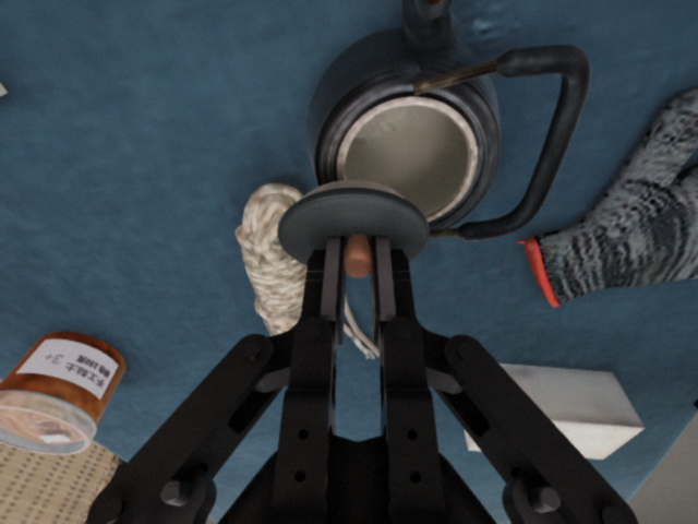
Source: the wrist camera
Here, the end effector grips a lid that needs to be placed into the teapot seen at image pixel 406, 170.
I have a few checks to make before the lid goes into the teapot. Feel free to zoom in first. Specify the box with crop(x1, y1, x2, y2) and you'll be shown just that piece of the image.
crop(190, 10, 540, 360)
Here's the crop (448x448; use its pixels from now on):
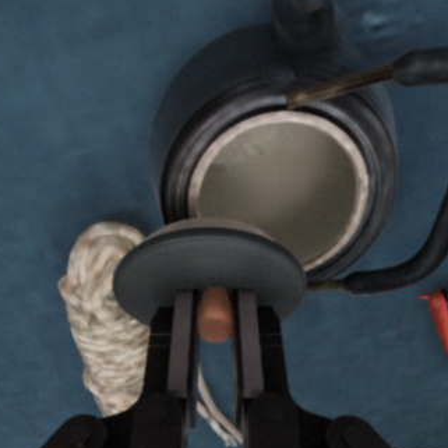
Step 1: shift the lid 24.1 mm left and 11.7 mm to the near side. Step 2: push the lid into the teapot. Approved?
Not yet. That move goes the wrong way. Tilt the lid's back end 3 deg right and 21 deg to the near side, pivoting on its leading end. Move the lid 24.1 mm right and 11.7 mm to the near side. Then slide it straight in.
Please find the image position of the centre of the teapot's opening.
(276, 205)
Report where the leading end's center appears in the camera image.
(209, 264)
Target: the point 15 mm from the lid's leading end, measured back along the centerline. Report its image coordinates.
(209, 303)
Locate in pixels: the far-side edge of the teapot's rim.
(279, 271)
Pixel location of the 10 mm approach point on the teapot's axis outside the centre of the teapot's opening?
(280, 219)
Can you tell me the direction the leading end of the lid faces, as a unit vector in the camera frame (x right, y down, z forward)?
[0.01, -0.88, 0.47]
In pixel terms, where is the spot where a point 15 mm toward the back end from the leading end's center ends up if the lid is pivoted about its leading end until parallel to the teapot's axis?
(209, 291)
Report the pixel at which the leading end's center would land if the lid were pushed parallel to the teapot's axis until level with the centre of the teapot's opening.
(209, 243)
